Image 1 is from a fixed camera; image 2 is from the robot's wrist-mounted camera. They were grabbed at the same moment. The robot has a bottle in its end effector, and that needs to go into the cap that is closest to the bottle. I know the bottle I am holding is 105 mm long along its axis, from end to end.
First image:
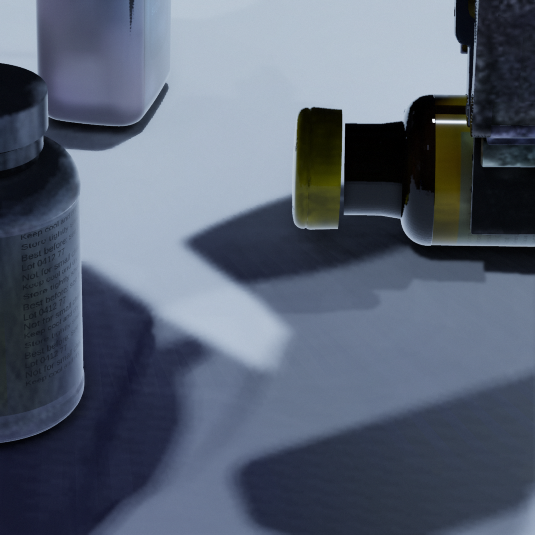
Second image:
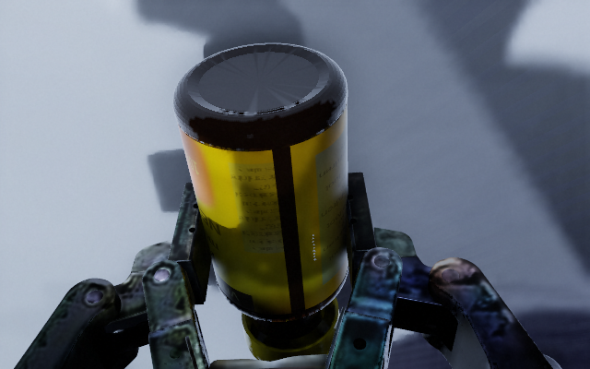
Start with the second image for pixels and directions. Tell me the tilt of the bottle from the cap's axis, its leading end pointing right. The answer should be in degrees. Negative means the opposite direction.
-1
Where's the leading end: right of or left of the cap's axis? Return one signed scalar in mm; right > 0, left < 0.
-1
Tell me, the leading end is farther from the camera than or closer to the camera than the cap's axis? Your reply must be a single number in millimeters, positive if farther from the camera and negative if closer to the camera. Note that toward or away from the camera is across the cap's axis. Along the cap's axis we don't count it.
0
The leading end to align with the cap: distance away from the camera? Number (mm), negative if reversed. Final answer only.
0
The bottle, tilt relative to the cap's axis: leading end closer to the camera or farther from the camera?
farther
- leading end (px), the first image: (344, 168)
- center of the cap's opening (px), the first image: (339, 168)
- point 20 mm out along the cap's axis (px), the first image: (400, 170)
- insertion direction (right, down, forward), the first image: [-1.00, -0.03, 0.01]
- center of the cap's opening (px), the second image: (289, 310)
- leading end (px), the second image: (287, 307)
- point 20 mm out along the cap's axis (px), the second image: (285, 277)
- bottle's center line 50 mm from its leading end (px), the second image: (276, 218)
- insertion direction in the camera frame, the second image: [0.09, 0.78, 0.61]
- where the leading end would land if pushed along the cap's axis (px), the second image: (287, 309)
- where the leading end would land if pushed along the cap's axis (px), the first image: (339, 168)
